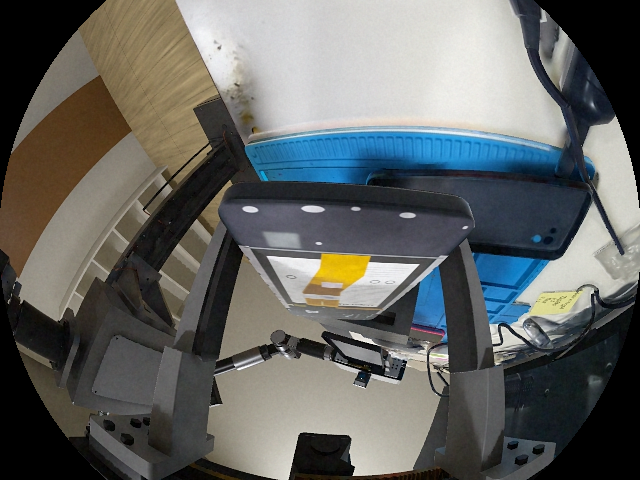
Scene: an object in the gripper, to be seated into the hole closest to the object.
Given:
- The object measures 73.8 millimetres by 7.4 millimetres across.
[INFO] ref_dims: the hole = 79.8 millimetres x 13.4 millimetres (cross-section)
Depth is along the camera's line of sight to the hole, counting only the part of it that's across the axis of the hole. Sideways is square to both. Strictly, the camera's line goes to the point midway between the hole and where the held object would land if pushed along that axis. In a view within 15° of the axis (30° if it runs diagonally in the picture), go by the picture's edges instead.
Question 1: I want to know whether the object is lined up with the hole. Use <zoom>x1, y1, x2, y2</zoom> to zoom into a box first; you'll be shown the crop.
<zoom>130, 60, 480, 410</zoom>
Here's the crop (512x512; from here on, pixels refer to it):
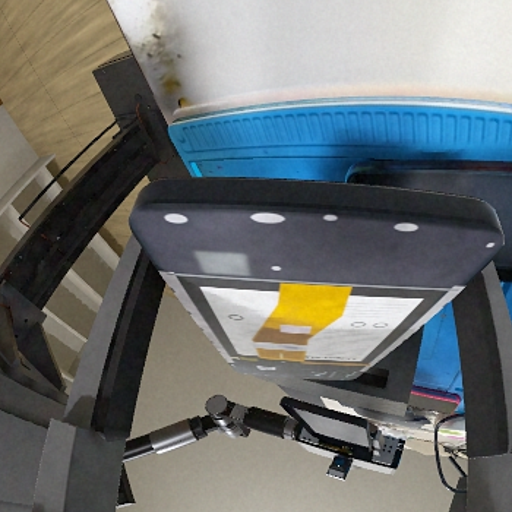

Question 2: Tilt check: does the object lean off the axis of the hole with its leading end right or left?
left

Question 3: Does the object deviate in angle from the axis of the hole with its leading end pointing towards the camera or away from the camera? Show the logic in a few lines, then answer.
Leading end at [295, 372]
50 mm back along its center line: [299, 355]
If it were straight, that would be at [270, 338]
The difference has a component of 25.7 px towards the camera
At about 1.78 px/mm, that's 25.7 / 1.78 = 14.4 mm
Its rear end leans asin(14.4 / 50) = 17° that way, so its leading end points away from the camera
So: away

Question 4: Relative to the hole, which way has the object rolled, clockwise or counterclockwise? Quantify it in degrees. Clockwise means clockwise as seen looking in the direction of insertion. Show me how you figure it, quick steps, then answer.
Across its leading end, its midline runs from [243, 368] to [347, 374]
Matched to the hole, that would run from [246, 354] to [345, 389]
So it's rolled about 17° counterclockwise
So: 17° counterclockwise

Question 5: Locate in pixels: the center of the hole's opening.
[330, 367]

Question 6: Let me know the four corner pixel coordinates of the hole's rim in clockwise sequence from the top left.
[281, 345], [390, 370], [385, 389], [274, 362]

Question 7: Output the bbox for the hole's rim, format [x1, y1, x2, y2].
[274, 345, 390, 389]

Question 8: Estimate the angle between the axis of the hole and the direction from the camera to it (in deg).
23

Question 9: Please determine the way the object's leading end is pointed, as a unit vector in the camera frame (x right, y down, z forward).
[0.02, 0.49, 0.87]

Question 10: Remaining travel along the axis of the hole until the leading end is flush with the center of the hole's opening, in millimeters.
Unclear at this size: probably 3 to 26 mm. A closer look would settle it.

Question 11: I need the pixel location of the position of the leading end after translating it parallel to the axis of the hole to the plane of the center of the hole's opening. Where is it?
[303, 382]

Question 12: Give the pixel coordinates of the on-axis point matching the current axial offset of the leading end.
[325, 355]
